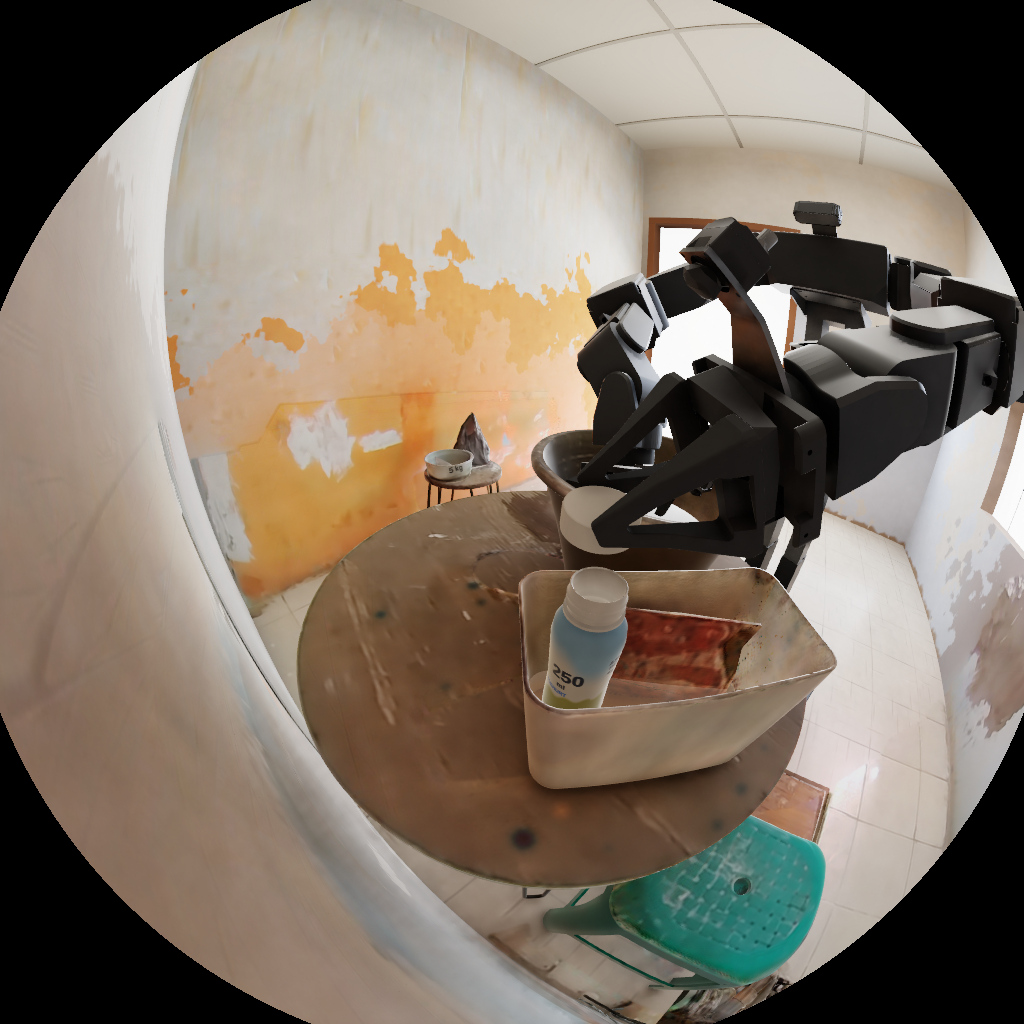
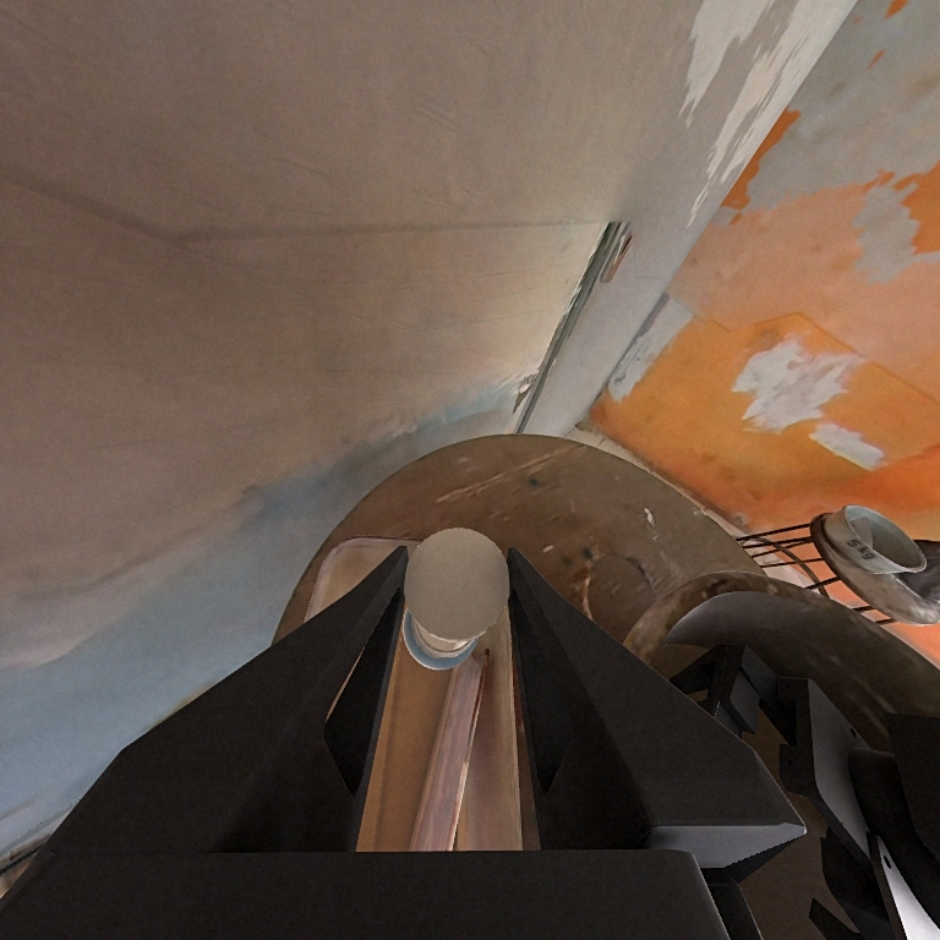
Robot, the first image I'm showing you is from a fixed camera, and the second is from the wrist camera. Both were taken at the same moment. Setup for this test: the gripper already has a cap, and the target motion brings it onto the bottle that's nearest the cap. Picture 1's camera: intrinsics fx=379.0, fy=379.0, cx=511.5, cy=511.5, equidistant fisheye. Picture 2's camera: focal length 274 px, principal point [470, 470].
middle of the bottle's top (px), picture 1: [599, 583]
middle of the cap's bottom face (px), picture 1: [598, 528]
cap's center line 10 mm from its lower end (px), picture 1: [601, 512]
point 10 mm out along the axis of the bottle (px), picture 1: [602, 570]
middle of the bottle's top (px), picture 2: [448, 614]
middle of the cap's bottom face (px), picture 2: [457, 585]
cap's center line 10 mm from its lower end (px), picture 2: [457, 579]
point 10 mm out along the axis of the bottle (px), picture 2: [450, 611]
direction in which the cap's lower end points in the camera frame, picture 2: [-0.03, 0.57, 0.82]
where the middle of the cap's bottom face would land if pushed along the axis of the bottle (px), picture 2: [448, 600]
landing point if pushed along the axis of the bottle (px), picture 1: [588, 584]
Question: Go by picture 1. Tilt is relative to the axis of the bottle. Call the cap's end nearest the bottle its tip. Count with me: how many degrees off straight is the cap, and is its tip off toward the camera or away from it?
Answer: 7 degrees, away from the camera.
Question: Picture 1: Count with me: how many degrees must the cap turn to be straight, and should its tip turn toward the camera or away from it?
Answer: 7 degrees, toward the camera.
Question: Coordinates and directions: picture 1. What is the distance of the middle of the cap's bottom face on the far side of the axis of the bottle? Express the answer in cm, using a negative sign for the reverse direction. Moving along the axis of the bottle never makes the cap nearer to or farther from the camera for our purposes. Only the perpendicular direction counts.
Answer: -0.22
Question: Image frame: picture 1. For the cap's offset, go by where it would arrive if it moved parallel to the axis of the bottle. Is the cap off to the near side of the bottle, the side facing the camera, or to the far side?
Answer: near
